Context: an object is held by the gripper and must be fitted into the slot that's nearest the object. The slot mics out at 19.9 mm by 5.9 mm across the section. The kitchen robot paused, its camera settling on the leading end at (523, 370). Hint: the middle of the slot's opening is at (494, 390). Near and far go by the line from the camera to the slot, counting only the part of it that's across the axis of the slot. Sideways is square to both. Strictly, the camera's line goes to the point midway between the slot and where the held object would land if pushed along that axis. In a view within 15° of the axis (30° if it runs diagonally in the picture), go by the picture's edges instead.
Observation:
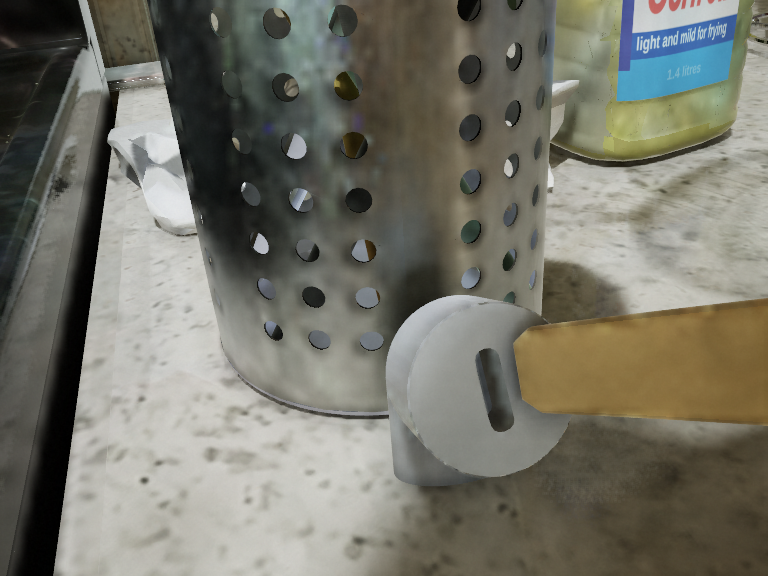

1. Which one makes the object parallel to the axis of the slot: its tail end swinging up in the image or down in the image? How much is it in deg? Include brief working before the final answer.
Leading end at (523, 370)
50 mm back along its center line: (651, 363)
If it were straight, that would be at (633, 417)
The difference has a component of 56.6 px up in the image
At about 6.14 px/mm, that's 56.6 / 6.14 = 9.2 mm
Its tail end leans asin(9.2 / 50) = 11° that way, so its leading end points down in the image
Answer: 11° down

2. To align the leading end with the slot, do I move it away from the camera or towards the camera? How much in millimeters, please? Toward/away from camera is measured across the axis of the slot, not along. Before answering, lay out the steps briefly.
Leading end at (523, 370), slot at (494, 390)
Gap along the axis ≈ 1.9 mm
Pushed straight in, it lands at (520, 369)
Its miss has a component of 14.4 px away from the camera
Scale that way ≈ 4.14 px/mm
Offset = 14.4 / 4.14 = 3.5 mm
Answer: 3.5 mm towards

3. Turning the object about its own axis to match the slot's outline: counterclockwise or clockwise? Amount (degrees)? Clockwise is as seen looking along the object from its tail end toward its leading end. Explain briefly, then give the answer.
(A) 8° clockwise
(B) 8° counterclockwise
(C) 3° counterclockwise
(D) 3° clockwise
Across its leading end, its midline runs from (518, 338) to (529, 402)
Matched to the slot, that would run from (514, 339) to (532, 401)
So it's rolled about 8° clockwise
Answer: B

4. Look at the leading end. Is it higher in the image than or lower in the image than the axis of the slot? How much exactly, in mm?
7.0 mm higher

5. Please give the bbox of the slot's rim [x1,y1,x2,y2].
[475, 348, 514, 431]
